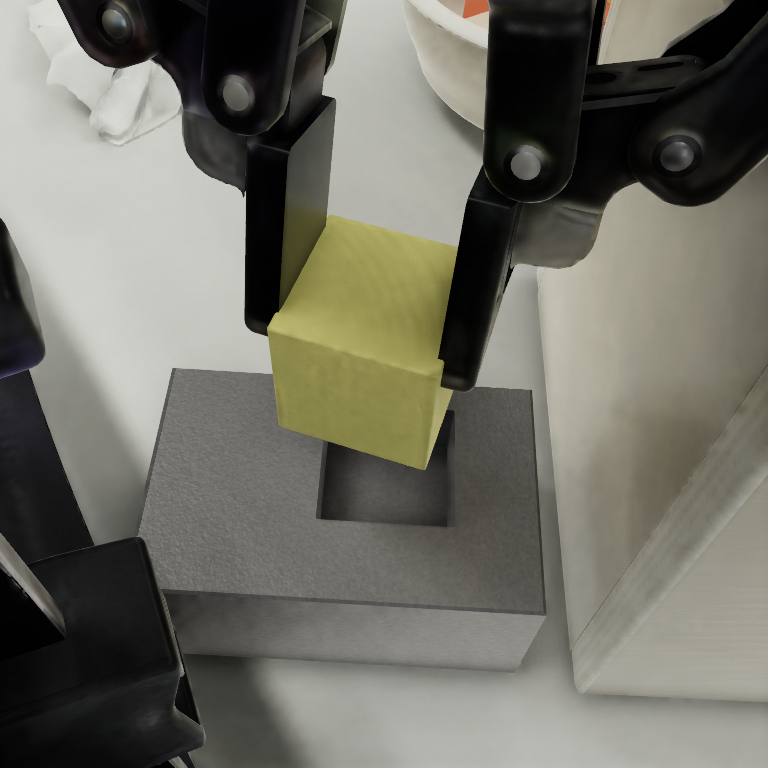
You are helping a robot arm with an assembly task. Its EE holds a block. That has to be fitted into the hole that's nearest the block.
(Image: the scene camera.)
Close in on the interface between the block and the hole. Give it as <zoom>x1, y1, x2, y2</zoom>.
<zoom>260, 240, 620, 600</zoom>
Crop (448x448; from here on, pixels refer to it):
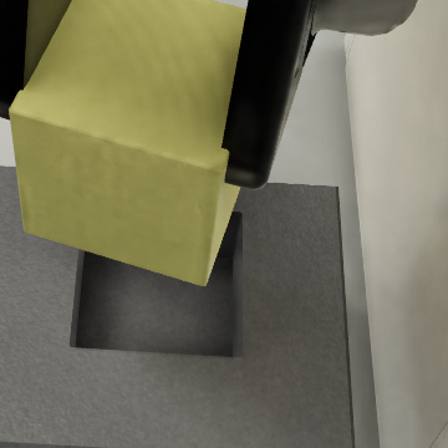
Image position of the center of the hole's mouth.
(159, 276)
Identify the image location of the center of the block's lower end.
(143, 186)
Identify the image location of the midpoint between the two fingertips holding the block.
(140, 121)
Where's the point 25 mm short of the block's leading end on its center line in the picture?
(148, 84)
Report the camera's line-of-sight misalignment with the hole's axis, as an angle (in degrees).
30°
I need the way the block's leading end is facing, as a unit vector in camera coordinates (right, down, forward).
[-0.04, 0.59, 0.81]
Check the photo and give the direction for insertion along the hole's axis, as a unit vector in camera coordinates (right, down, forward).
[-0.04, 0.57, 0.82]
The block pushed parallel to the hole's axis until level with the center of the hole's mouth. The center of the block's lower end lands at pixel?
(137, 287)
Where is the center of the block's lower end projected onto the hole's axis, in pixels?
(168, 175)
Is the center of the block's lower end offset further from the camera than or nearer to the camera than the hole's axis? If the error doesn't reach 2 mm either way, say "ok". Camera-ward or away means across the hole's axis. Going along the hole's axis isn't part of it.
Nearer
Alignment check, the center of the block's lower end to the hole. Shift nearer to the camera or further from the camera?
Further
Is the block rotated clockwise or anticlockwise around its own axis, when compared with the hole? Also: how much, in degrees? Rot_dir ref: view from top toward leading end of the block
Clockwise, 16°
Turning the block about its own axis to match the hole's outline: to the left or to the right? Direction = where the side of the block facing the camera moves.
Right
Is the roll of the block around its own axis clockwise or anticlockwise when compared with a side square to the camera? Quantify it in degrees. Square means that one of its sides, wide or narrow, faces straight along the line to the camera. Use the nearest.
Clockwise, 16°
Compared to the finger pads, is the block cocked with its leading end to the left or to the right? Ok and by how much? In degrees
0°
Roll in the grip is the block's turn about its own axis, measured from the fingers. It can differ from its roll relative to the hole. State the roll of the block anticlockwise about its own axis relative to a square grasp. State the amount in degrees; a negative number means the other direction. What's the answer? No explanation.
0
